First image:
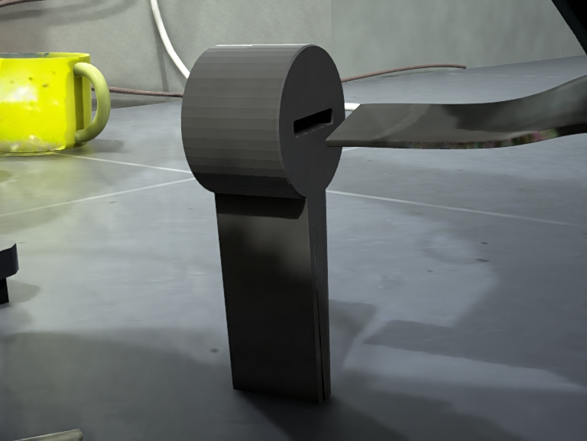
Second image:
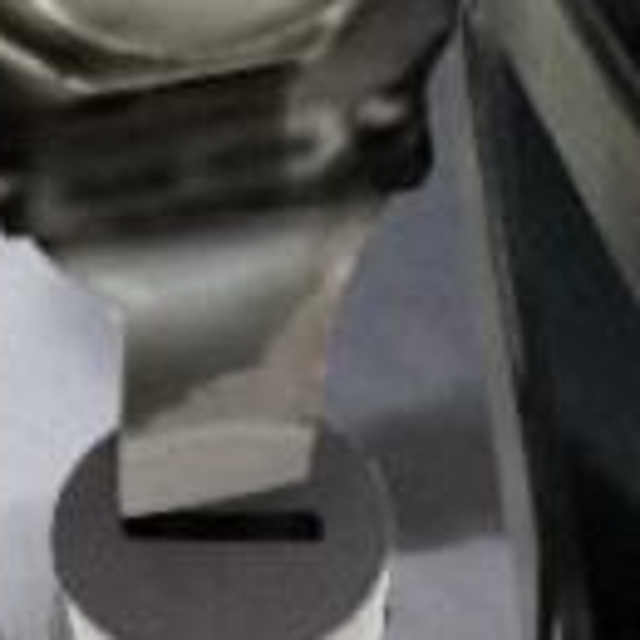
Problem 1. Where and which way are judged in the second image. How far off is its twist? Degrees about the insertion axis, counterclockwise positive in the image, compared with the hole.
+17.2
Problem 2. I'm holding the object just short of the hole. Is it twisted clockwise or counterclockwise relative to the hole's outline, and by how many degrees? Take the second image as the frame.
Counterclockwise, 17.2 degrees.
